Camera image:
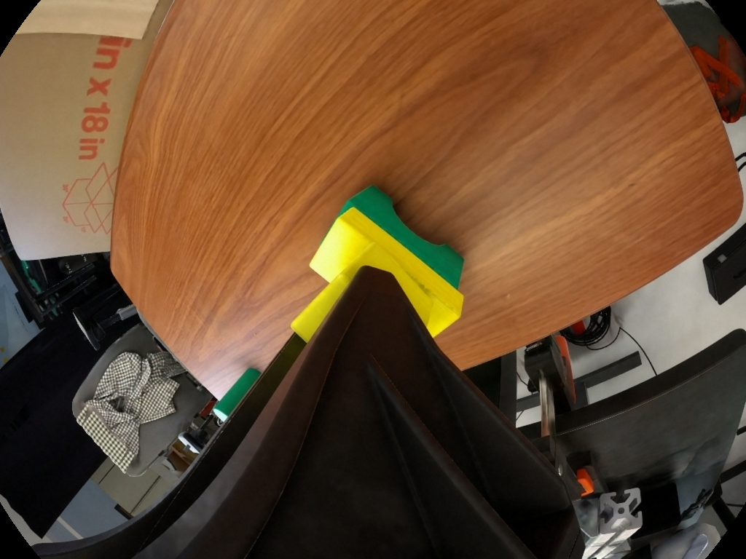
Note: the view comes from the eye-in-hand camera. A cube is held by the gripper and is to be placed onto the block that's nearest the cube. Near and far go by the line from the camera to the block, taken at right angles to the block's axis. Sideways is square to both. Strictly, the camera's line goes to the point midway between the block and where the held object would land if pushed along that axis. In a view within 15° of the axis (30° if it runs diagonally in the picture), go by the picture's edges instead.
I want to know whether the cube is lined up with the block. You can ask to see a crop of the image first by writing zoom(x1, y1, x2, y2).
zoom(300, 140, 600, 440)
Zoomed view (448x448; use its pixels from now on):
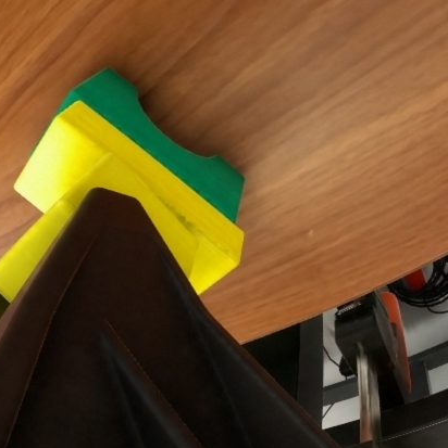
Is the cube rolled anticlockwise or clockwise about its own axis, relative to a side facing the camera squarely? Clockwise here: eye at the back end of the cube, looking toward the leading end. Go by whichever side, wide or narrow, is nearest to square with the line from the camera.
Clockwise
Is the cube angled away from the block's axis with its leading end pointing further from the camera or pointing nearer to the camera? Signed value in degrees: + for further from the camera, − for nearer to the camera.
+6
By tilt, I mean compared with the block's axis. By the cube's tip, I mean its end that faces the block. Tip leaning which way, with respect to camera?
Away from the camera.
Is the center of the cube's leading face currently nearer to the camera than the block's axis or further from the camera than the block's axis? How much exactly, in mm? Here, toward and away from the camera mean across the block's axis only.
5 mm nearer
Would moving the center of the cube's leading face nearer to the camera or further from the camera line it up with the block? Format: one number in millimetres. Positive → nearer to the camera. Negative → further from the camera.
-5
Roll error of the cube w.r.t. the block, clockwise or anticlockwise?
Clockwise
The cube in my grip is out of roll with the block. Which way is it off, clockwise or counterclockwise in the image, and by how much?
Clockwise, by 7°.
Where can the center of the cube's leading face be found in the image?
(117, 230)
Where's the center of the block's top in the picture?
(120, 225)
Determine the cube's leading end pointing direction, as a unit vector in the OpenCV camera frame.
[0.32, -0.42, 0.85]
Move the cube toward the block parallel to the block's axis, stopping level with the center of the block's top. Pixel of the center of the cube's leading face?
(128, 213)
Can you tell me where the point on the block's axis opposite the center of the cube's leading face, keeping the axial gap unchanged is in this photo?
(109, 242)
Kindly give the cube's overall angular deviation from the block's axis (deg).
6
